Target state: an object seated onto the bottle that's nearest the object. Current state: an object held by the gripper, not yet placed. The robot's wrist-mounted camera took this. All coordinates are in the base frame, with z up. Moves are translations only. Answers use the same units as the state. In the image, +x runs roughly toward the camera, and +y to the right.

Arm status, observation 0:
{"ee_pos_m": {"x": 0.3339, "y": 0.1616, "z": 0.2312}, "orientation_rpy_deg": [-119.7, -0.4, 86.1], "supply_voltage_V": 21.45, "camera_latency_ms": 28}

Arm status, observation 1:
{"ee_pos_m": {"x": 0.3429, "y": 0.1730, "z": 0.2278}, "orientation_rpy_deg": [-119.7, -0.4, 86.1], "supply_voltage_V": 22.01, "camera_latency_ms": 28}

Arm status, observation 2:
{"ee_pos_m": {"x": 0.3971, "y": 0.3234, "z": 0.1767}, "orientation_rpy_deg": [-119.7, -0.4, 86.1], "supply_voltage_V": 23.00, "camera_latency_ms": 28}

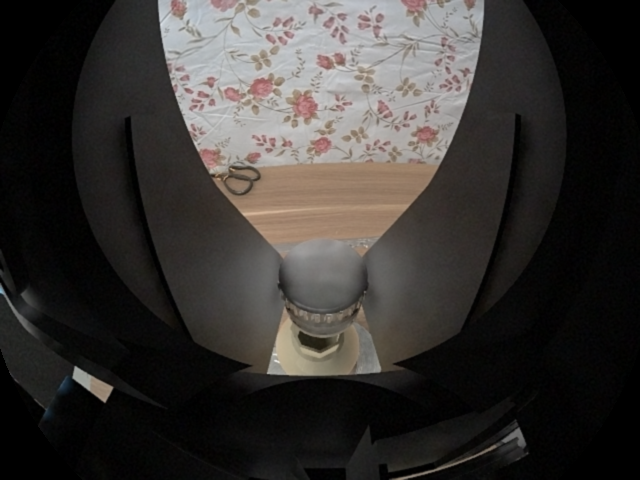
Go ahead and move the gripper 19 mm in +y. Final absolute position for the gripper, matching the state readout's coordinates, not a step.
{"x": 0.3971, "y": 0.3424, "z": 0.1767}
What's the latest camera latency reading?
28 ms
